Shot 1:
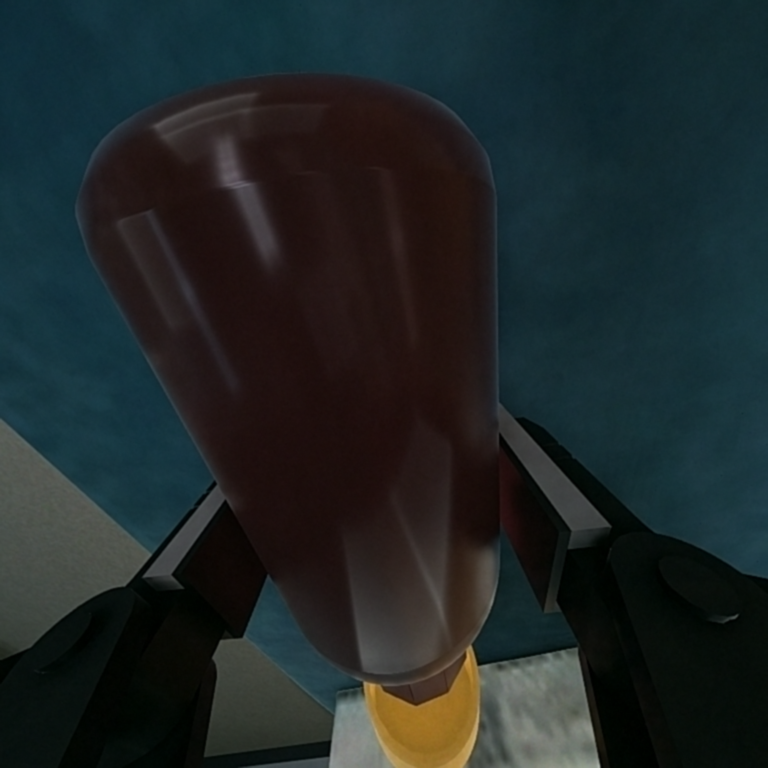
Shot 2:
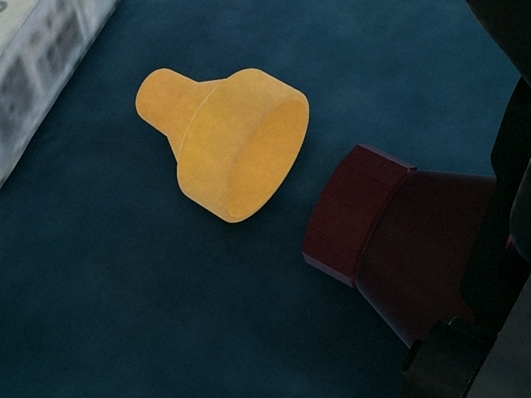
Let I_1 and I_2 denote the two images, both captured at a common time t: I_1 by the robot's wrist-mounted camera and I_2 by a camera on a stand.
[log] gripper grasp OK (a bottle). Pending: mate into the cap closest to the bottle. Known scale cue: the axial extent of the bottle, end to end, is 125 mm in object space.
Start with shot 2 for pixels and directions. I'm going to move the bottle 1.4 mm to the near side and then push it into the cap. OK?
No. Tilt the bottle's rear end 3 degrees toward the bottom of the picture, pivoting on its leading end. Then make that move, and push it straight in.
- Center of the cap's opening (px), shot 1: [418, 661]
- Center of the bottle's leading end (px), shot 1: [412, 619]
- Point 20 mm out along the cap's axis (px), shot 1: [414, 631]
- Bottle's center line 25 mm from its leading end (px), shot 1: [401, 575]
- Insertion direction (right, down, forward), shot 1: [0.13, 0.93, 0.34]
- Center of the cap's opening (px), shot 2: [267, 159]
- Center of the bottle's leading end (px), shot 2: [336, 203]
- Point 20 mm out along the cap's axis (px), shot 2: [325, 193]
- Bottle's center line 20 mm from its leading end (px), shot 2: [400, 235]
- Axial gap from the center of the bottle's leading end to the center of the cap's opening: 24.0 mm
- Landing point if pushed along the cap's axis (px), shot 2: [268, 162]
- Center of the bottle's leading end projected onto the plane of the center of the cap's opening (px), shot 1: [418, 656]
